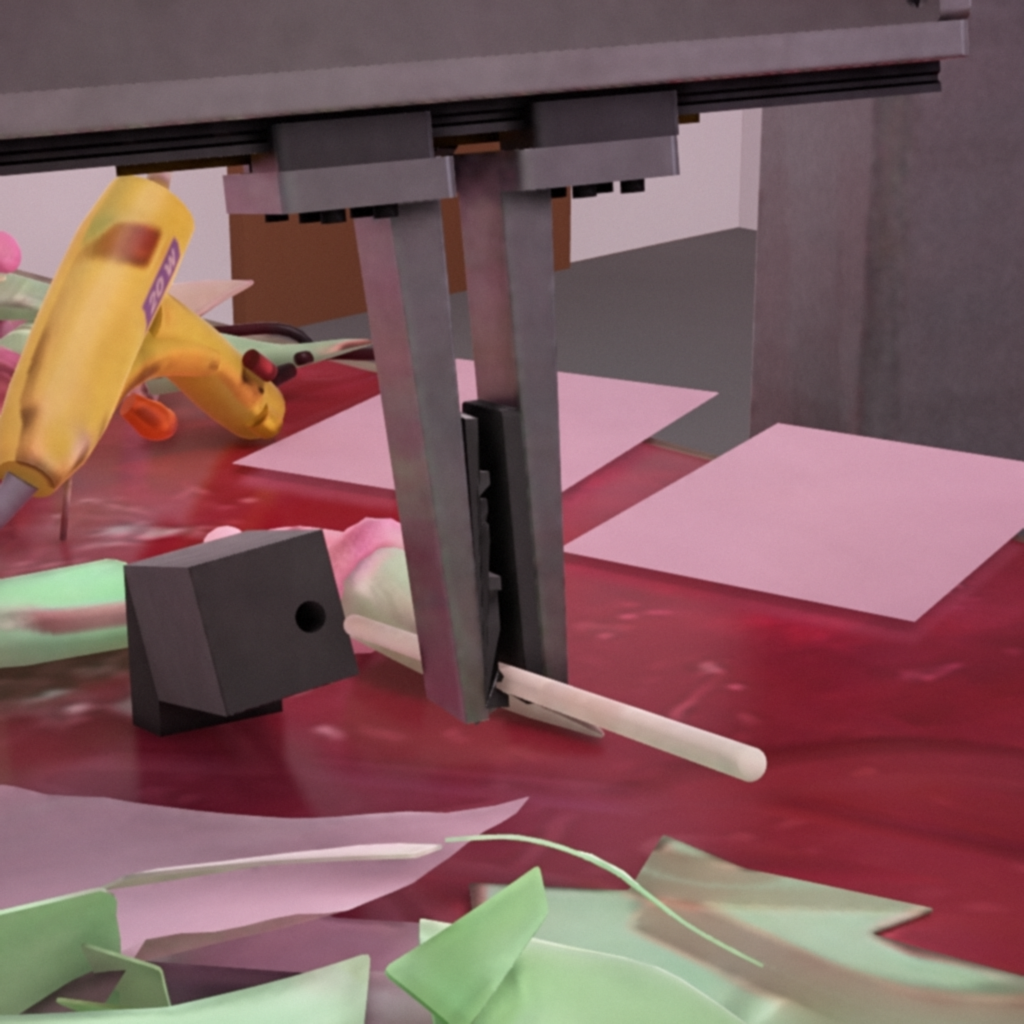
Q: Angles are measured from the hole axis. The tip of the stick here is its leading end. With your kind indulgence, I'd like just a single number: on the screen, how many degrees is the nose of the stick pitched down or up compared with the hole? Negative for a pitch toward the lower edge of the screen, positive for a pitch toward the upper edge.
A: +4°

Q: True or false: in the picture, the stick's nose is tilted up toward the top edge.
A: True

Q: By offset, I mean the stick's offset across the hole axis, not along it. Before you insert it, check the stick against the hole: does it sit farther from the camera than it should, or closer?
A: Farther

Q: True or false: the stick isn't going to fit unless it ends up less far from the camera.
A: True

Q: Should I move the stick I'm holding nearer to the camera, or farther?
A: I should move it nearer.

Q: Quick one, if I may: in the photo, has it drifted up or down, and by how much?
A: Down, 0.8 mm

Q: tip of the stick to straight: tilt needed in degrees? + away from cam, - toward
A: -5°

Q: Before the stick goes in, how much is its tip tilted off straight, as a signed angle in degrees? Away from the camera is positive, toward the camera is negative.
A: +5°

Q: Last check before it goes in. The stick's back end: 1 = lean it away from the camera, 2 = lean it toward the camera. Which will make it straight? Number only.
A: 1
